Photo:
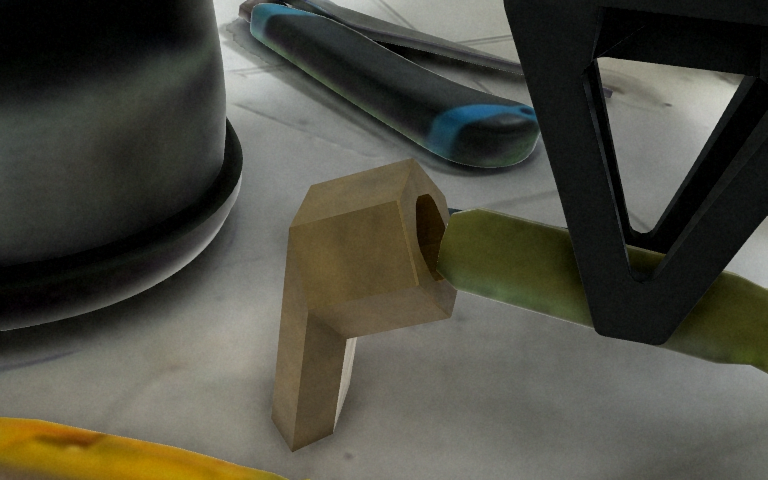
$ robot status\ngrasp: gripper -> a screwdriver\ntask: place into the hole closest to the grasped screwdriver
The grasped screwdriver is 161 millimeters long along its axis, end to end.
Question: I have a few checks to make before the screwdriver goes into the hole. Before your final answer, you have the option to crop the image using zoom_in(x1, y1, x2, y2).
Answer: zoom_in(380, 110, 660, 390)
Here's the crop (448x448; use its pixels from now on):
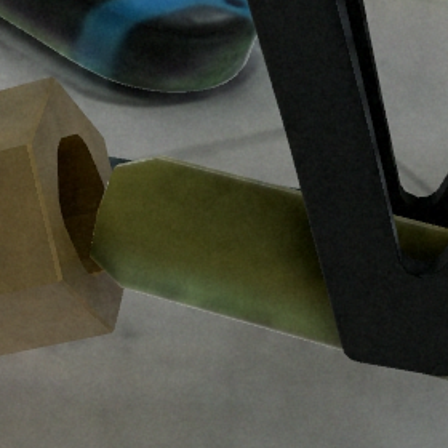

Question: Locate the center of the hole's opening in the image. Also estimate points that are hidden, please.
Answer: (84, 203)

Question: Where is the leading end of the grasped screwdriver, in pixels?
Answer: (98, 208)

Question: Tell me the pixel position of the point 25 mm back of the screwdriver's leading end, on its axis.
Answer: (272, 257)

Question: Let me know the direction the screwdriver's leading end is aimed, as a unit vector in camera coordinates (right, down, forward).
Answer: [-0.95, -0.27, 0.15]

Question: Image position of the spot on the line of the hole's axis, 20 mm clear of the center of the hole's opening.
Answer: (218, 172)

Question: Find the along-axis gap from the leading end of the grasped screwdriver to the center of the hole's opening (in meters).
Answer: 0.0029 m

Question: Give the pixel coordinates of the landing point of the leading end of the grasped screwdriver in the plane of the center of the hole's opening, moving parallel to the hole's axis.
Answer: (78, 212)

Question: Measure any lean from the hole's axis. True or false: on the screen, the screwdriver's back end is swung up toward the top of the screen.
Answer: False

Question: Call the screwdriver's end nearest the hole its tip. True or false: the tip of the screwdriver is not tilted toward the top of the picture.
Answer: False

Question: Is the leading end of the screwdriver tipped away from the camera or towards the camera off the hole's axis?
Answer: towards

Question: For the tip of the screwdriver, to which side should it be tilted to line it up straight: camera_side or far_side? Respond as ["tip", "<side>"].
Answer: ["tip", "far_side"]

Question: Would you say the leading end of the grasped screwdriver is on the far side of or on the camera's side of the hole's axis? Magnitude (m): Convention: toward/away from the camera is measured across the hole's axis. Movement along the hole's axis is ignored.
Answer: camera's side, 0.0035 m

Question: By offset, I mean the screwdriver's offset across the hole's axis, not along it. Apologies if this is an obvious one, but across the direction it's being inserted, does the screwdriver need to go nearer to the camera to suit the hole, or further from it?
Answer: further

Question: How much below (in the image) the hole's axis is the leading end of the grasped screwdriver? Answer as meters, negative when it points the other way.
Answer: 0.0011
